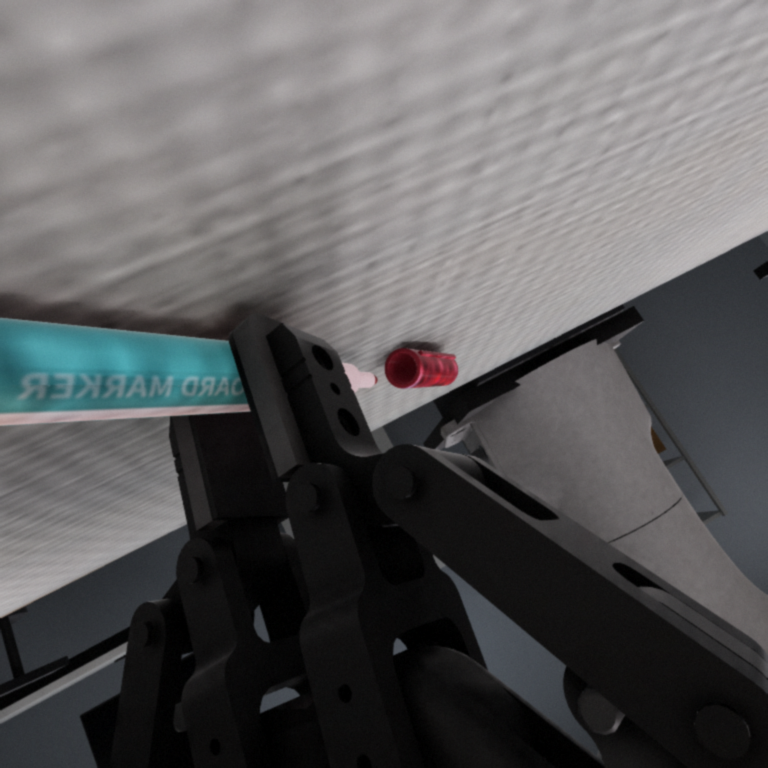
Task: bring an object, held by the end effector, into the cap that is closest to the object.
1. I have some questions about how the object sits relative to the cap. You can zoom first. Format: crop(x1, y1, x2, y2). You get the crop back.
crop(320, 320, 440, 440)
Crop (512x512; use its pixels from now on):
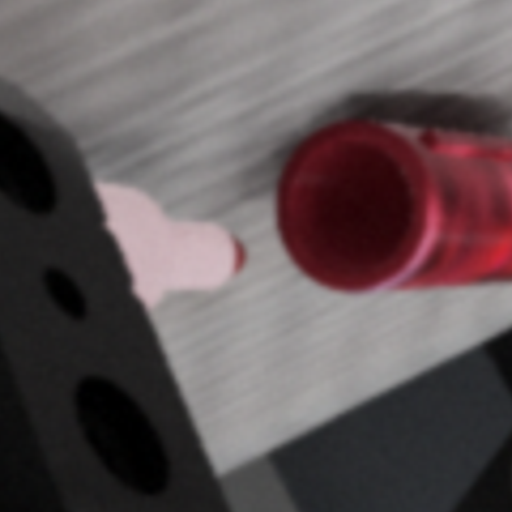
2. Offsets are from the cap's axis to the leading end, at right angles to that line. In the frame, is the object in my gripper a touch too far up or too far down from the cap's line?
down
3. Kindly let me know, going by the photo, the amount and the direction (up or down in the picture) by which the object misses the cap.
Down, 4.5 mm
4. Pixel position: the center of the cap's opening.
(350, 206)
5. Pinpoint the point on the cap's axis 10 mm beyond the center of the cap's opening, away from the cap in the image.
(302, 204)
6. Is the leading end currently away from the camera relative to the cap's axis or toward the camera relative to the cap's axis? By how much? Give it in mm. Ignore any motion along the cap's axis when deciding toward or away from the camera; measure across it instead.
Toward, 0.3 mm
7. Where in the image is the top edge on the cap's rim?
(352, 141)
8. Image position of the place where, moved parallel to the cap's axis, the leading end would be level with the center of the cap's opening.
(352, 256)
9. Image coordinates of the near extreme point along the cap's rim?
(410, 206)
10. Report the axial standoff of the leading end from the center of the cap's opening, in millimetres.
22.7 mm
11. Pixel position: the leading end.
(235, 256)
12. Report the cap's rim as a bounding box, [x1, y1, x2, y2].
[292, 141, 410, 271]
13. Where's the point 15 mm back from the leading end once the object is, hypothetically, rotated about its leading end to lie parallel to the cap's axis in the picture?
(143, 256)
